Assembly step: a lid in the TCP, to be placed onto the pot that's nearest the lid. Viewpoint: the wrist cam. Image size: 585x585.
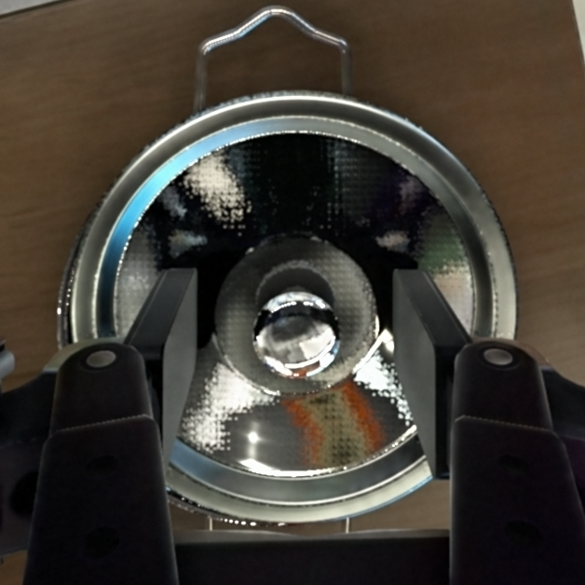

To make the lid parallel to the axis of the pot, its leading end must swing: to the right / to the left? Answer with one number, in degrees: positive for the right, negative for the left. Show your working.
Leading end at (296, 307)
10 mm back along its center line: (297, 331)
If it were straight, that would be at (297, 331)
The difference has a component of 0.6 px to the left
At about 4.77 px/mm, that's 0.6 / 4.77 = 0.1 mm
Its tail end leans asin(0.1 / 10) = 1° that way, so its leading end points to the right
Answer: -1

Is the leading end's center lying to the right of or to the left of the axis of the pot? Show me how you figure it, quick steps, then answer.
Leading end at (296, 307), pot at (275, 327)
Gap along the axis ≈ 1.3 mm
Pushed straight on, it lands at (296, 304)
Its miss has a component of 20.8 px to the right
Scale that way ≈ 4.38 px/mm
Offset = 20.8 / 4.38 = 4.7 mm
Answer: right

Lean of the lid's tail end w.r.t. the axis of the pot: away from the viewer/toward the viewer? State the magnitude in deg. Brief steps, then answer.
If it were straight, the lid would be seen about 29° from end-on
It's seen about 28° from end-on
Its tail end leans 29 - 28 = 1° toward the viewer, so its leading end points away from the viewer
Answer: toward, 1°

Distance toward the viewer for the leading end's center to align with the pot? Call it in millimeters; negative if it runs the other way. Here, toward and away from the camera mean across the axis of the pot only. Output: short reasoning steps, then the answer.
Leading end at (296, 307), pot at (275, 327)
Gap along the axis ≈ 1.3 mm
Pushed straight on, it lands at (296, 304)
Its miss has a component of 22.9 px toward the viewer
Scale that way ≈ 4.17 px/mm
Offset = 22.9 / 4.17 = 5.5 mm
Answer: -5.5

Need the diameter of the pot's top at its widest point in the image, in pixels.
435 px

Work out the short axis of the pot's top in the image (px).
410 px

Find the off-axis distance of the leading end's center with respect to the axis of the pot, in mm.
7.3 mm
